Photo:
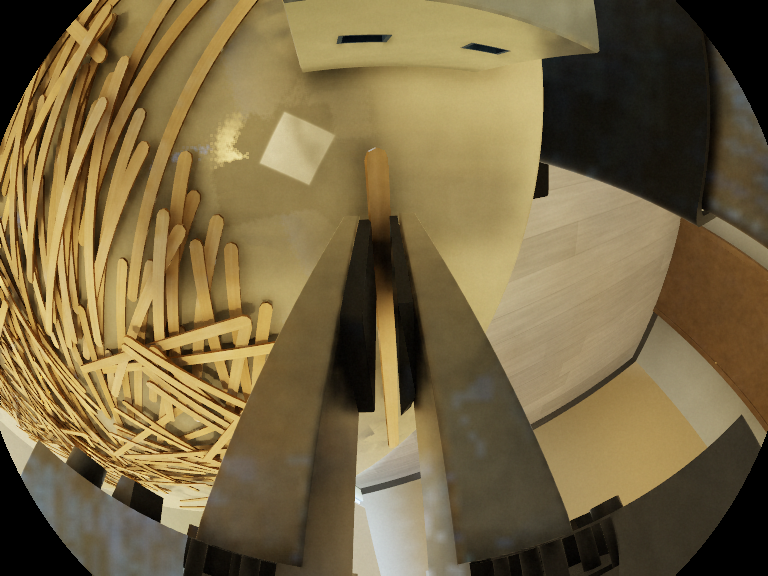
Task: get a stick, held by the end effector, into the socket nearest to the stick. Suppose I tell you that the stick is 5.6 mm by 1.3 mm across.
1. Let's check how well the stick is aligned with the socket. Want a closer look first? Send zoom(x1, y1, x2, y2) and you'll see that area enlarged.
zoom(230, 0, 560, 330)
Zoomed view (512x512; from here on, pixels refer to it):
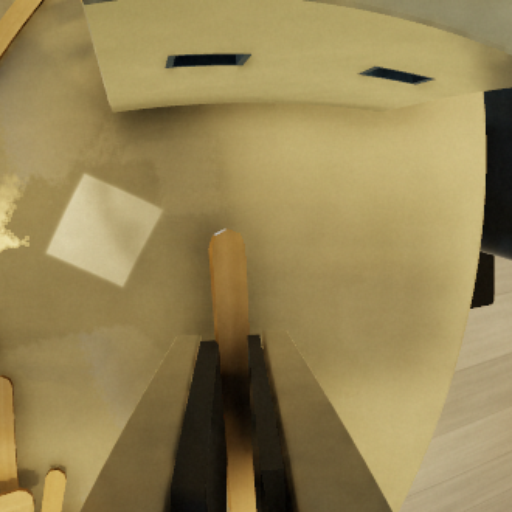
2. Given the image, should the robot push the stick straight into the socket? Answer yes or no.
No. Roll the stick 15° counterclockwise, as seen from its back end. Then slide it straight in.
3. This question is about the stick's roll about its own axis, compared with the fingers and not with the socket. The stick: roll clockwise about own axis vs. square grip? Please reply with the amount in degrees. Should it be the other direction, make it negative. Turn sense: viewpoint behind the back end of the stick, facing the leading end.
27
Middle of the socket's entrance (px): [207, 60]
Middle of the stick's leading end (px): [226, 228]
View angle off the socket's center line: 72°
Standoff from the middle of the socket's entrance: 26.9 mm
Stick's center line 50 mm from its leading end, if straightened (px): [244, 493]
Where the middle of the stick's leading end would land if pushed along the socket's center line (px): [214, 61]
